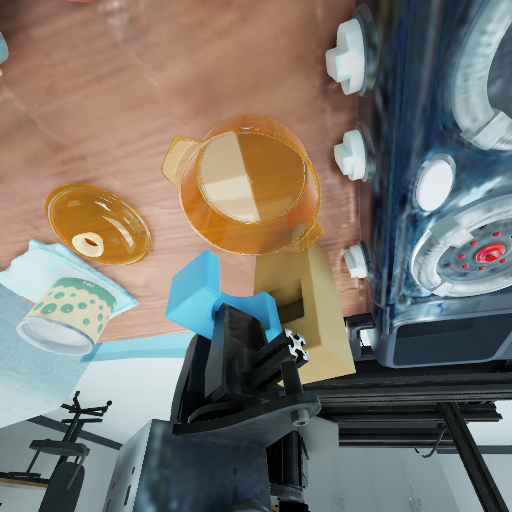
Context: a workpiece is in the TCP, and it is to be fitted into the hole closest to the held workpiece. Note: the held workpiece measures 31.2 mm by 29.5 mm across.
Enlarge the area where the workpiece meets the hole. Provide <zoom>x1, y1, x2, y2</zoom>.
<zoom>130, 200, 340, 410</zoom>
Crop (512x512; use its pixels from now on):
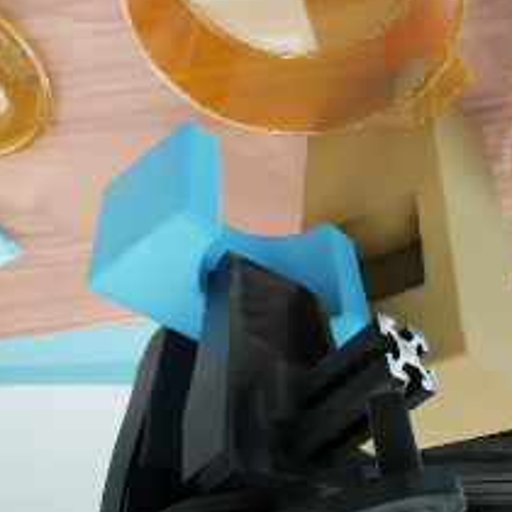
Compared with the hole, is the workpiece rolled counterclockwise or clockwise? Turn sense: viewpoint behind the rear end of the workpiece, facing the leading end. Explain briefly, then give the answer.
Across its leading end, its midline runs from (280, 335) to (365, 283)
Matched to the hole, that would run from (279, 326) to (366, 293)
So it's rolled about 10° counterclockwise
=> counterclockwise
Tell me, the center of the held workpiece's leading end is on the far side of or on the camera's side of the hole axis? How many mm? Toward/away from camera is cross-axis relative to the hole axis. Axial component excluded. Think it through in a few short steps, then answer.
Leading end at (321, 310), hole at (370, 254)
Gap along the axis ≈ 2.3 mm
Pushed straight in, it lands at (326, 313)
Its miss has a component of 0.9 px away from the camera
Scale that way ≈ 2.44 px/mm
Offset = 0.9 / 2.44 = 0.4 mm
=> 0.4 mm to the far side
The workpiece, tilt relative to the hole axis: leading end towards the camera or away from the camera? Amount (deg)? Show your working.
Leading end at (321, 310)
50 mm back along its center line: (185, 228)
If it were straight, that would be at (187, 216)
The difference has a component of 4.5 px towards the camera
At about 1.96 px/mm, that's 4.5 / 1.96 = 2.3 mm
Its rear end leans asin(2.3 / 50) = 3° that way, so its leading end points away from the camera
=> 3° away
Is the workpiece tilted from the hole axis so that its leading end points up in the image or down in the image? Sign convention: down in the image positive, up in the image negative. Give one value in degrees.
-3
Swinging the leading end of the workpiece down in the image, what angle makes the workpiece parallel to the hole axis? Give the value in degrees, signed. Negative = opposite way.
+3
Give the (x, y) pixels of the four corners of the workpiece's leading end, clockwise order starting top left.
(275, 292), (354, 241), (376, 332), (285, 384)
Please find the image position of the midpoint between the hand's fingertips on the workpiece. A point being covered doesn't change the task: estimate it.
(230, 304)
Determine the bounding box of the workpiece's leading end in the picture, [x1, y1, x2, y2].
[275, 241, 376, 384]
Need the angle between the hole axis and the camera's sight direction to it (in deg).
48
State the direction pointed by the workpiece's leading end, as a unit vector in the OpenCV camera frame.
[0.64, 0.54, 0.55]
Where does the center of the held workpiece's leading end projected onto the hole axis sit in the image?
(365, 250)
